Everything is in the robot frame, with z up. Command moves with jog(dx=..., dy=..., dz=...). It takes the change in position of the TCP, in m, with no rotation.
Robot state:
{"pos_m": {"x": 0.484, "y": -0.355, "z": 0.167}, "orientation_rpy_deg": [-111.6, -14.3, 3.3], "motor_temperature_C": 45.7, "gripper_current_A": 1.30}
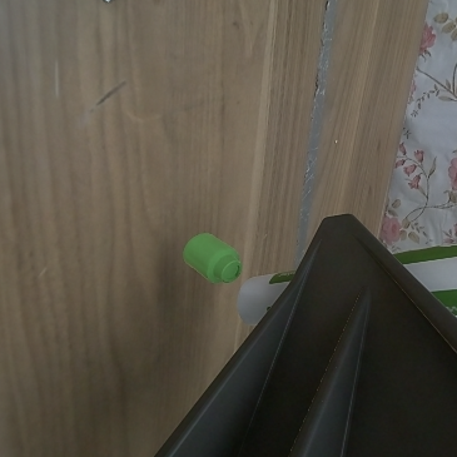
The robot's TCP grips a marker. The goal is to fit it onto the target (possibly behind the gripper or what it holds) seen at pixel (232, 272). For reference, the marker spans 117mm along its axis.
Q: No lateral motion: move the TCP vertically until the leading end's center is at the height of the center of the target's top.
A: jog(dx=0.000, dy=0.000, dz=-0.023)

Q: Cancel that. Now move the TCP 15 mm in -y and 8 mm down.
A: jog(dx=0.000, dy=-0.015, dz=-0.008)
